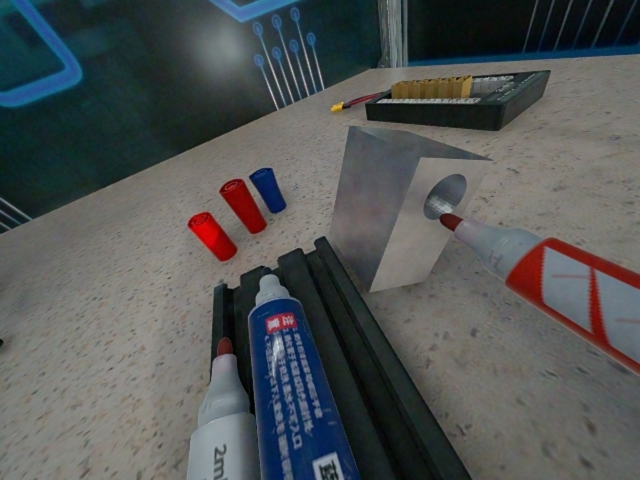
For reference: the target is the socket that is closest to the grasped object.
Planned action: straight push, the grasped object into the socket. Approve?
No. Tilt the grasped object's rear end 5° toward the bottom of the picture, pivoting on its leading end. Move the grasped object 5.3 mm toward the top of the picture and 2.3 mm to the near side. Then push it straight in.
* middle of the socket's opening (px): (445, 198)
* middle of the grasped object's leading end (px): (440, 216)
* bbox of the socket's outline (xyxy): [423, 173, 466, 219]
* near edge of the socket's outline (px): (431, 189)
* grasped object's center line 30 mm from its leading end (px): (546, 273)
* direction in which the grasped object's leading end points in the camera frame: [-0.39, -0.52, 0.76]
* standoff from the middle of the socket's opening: 1.5 mm
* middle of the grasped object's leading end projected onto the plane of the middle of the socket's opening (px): (437, 213)
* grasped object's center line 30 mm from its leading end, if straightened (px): (537, 280)
